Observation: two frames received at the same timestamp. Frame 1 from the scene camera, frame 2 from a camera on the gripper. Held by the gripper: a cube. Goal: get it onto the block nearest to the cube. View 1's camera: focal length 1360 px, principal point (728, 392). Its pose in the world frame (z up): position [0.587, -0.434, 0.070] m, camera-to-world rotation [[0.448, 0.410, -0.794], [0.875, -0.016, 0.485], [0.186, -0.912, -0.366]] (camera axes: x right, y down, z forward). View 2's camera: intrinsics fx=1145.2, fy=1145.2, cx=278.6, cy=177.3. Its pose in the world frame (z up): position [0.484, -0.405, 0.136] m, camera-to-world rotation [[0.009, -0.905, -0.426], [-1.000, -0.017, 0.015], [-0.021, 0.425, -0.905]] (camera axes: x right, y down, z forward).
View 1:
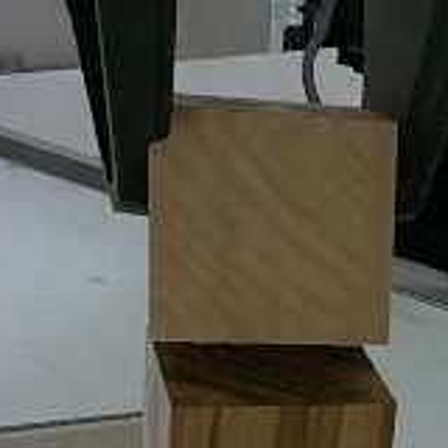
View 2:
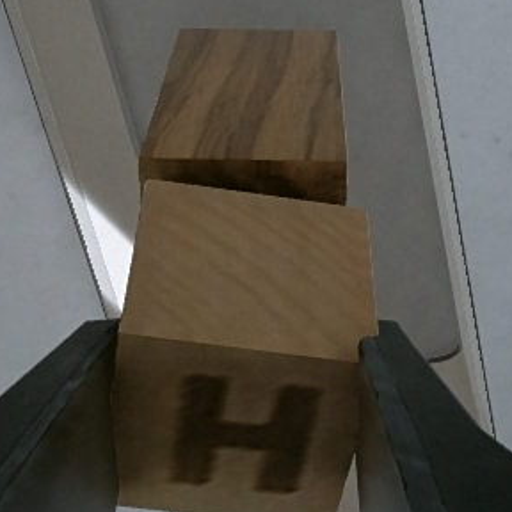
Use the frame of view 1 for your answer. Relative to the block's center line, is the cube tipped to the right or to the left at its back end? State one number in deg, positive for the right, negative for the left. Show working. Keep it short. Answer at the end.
Leading end at (270, 321)
20 mm back along its center line: (272, 177)
If it were straight, that would be at (279, 182)
The difference has a component of 7.6 px to the left
At about 7.84 px/mm, that's 7.6 / 7.84 = 1.0 mm
Its back end leans asin(1.0 / 20) = 3° that way, so its leading end points to the right
So: -3

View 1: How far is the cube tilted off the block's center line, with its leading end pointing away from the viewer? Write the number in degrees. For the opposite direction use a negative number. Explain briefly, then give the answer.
If it were straight, the cube would be seen about 69° from end-on
It's seen about 78° from end-on
Its back end leans 78 - 69 = 9° away from the viewer, so its leading end points toward the viewer
So: -9

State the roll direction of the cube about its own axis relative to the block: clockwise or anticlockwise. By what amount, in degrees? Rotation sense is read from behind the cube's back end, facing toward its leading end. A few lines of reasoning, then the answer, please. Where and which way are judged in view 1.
Across its leading end, its midline runs from (155, 318) to (379, 324)
Matched to the block, that would run from (156, 322) to (376, 321)
So it's rolled about 9° clockwise
So: 9° clockwise

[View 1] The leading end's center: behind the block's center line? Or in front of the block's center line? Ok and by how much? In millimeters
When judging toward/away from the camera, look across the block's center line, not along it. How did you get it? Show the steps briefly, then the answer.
View 1: leading end at (270, 321), block at (269, 361)
View 2: leading end at (241, 277), block at (243, 252)
Let g be the gap along the axis, d the offset away from view 1's camera, and s the offset to the right in view 1
s ≈ -0.2 mm
In view 1 it looks 5.6 mm out along the axis: 0.92 g + 0.39 d = 5.6
In view 2 it looks 3.5 mm out along the axis: 0.49 g + 0.87 d - 0.09 s = 3.5
Solving: g = 5.8 mm, d = 0.8 mm
So: 0.8 mm behind

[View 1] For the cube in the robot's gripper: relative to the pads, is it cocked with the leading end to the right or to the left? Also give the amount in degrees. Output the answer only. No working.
0°

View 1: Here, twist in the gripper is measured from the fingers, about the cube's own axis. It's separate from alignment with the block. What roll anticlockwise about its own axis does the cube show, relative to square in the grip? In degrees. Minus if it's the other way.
-9
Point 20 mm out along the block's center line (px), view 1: (278, 225)
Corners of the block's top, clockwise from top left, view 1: (144, 322), (351, 323), (399, 403), (169, 408)
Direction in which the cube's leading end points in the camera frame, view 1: [-0.09, 0.97, 0.23]
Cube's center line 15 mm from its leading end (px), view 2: (237, 352)
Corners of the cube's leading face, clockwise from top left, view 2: (145, 176), (367, 207), (326, 366), (126, 340)
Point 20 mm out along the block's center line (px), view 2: (235, 328)
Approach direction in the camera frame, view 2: [0.02, -0.43, 0.90]
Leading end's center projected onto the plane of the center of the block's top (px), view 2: (243, 256)
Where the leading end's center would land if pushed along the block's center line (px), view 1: (267, 359)

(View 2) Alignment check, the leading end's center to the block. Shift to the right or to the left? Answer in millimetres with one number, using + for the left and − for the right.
0.1
